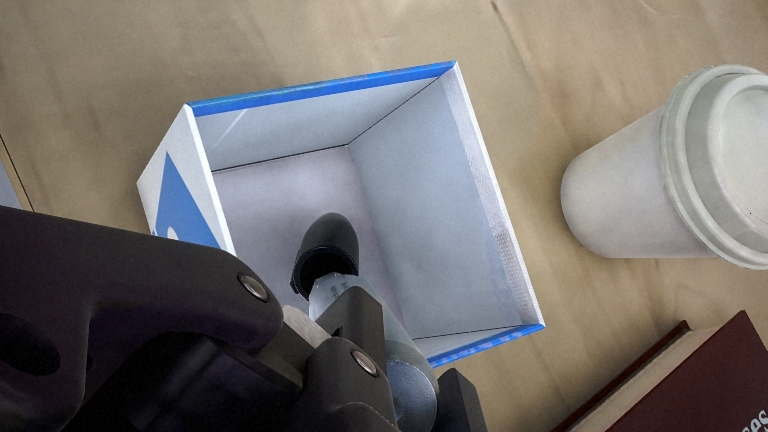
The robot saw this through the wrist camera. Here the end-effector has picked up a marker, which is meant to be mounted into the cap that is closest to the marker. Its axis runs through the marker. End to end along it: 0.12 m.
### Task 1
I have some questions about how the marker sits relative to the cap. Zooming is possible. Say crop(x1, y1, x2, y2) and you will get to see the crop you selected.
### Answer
crop(260, 210, 410, 360)
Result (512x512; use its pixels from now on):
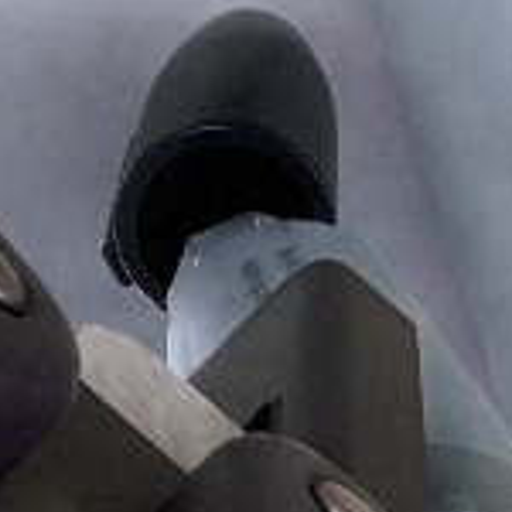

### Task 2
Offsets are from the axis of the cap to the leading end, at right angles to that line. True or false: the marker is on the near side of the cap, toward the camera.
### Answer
True

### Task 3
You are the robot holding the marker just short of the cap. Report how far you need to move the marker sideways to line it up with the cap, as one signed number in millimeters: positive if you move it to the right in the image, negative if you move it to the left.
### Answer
-3.6 mm

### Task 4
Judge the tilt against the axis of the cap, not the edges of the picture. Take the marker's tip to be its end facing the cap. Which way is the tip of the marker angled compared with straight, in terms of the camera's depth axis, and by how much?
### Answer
Away from the camera, 15°

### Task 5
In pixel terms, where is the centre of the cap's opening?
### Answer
(225, 228)

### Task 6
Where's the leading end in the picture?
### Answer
(253, 297)

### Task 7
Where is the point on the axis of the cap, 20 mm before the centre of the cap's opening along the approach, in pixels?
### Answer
(212, 311)

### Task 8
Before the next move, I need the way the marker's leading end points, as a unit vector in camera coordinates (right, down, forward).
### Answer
[-0.13, -0.07, 0.99]

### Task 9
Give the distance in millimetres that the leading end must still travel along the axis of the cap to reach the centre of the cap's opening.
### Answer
17.8 mm

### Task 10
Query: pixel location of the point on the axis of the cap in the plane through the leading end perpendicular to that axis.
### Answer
(214, 301)

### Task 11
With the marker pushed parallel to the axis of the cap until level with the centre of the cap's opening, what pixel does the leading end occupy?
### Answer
(262, 224)
